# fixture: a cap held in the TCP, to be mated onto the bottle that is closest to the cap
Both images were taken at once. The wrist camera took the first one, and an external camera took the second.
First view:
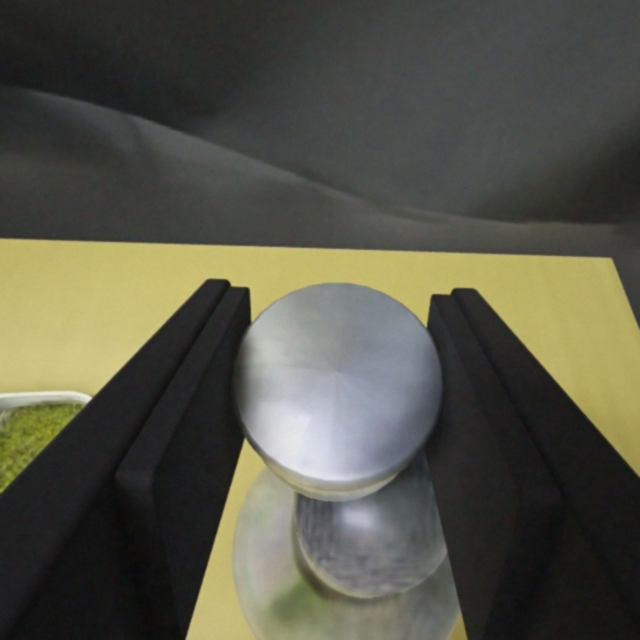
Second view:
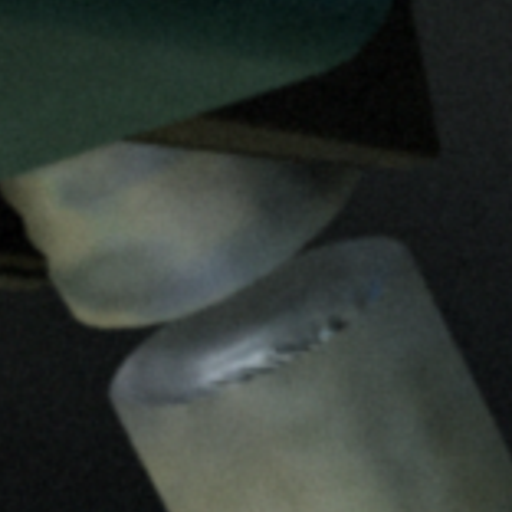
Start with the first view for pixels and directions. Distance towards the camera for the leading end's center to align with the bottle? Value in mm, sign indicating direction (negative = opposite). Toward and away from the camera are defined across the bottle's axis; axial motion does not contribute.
11
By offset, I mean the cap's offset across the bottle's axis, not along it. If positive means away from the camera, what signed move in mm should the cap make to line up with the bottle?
-11 mm
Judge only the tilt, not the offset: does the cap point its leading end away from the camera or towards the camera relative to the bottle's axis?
away
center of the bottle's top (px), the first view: [374, 500]
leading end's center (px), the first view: [334, 413]
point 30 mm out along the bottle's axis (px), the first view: [404, 447]
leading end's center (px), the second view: [225, 229]
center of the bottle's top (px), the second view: [258, 324]
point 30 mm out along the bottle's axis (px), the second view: [95, 5]
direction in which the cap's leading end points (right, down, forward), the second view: [0.49, 0.77, 0.40]
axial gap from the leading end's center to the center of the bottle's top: 4 mm
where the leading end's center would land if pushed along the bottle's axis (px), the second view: [245, 269]
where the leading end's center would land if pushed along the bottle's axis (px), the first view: [333, 421]
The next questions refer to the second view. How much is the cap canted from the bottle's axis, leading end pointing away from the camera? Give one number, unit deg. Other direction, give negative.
5.0
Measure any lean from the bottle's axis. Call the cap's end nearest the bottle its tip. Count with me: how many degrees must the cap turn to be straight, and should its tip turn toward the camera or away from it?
5.0 degrees, toward the camera.
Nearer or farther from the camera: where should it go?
nearer
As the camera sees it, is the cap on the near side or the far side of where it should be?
the far side
